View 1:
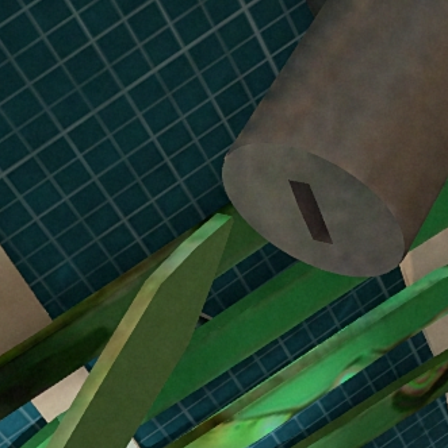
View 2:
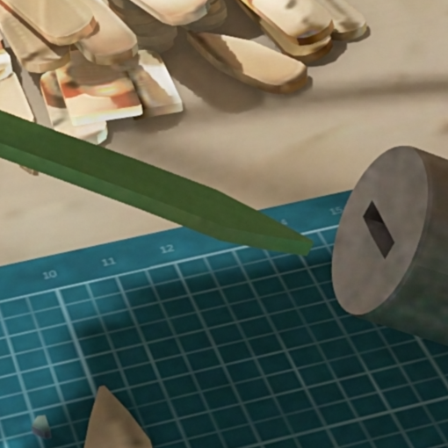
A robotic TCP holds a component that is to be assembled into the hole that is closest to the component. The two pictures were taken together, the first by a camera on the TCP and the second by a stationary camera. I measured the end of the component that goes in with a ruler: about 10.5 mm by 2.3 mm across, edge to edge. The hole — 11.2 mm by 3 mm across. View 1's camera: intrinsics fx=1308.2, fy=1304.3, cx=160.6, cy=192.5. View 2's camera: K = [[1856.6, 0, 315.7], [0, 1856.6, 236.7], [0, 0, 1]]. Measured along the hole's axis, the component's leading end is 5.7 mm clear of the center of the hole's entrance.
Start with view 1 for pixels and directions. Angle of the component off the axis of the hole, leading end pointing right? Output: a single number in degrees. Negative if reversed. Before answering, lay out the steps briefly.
Leading end at (225, 216)
20 mm back along its center line: (141, 350)
If it were straight, that would be at (140, 351)
The difference has a component of 0.5 px right
At about 9.1 px/mm, that's 0.5 / 9.1 = 0.1 mm
Its back end leans asin(0.1 / 20) = 0° that way
So: 0
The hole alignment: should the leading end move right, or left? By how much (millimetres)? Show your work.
Leading end at (225, 216), hole at (310, 212)
Gap along the axis ≈ 5.7 mm
Pushed straight in, it lands at (248, 181)
Its miss has a component of 69.6 px left
Scale that way ≈ 8.46 px/mm
Offset = 69.6 / 8.46 = 8.2 mm
So: right, 8.2 mm
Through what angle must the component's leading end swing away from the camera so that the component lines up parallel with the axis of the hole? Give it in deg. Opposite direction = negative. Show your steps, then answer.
Leading end at (225, 216)
20 mm back along its center line: (141, 350)
If it were straight, that would be at (140, 351)
The difference has a component of 2.1 px closer to the camera
At about 3.29 px/mm, that's 2.1 / 3.29 = 0.6 mm
Its back end leans asin(0.6 / 20) = 2° that way, so its leading end points farther from the camera
So: -2
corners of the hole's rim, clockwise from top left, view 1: (287, 179), (309, 183), (333, 244), (312, 239)
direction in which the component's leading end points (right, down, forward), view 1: [0.49, -0.73, 0.49]
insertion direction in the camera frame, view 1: [0.49, -0.74, 0.46]
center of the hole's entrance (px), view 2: (378, 229)
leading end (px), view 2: (310, 248)
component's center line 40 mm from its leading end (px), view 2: (42, 150)
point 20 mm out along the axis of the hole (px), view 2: (248, 185)
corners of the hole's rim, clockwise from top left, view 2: (372, 199), (394, 242), (384, 260), (362, 217)
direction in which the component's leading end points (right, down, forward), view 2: [0.85, 0.31, 0.42]
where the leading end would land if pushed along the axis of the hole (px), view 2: (345, 259)
